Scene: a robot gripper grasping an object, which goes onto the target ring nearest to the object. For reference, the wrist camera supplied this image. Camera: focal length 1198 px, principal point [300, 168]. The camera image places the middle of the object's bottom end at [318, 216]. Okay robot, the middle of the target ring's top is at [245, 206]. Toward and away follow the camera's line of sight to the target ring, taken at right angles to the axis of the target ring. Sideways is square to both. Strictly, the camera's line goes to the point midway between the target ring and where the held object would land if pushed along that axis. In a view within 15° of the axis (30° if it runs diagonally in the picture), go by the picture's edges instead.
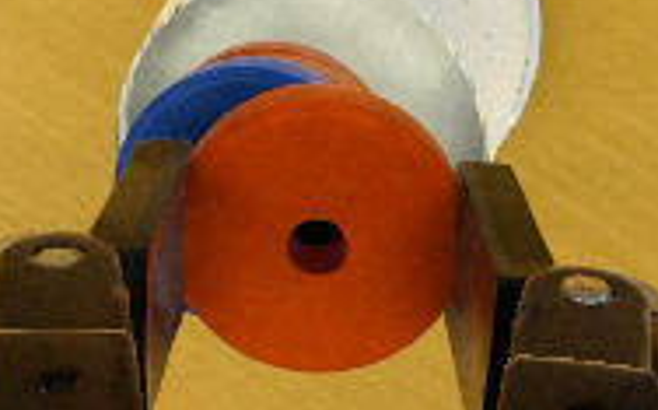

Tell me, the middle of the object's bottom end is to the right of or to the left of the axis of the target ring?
Right
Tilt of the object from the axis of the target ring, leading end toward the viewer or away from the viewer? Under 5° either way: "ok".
ok
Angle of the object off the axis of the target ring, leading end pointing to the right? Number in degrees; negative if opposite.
-6.9
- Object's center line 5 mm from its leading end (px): [318, 231]
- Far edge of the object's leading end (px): [265, 330]
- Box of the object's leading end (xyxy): [177, 80, 460, 340]
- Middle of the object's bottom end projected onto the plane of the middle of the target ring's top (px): [320, 210]
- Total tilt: 7.3°
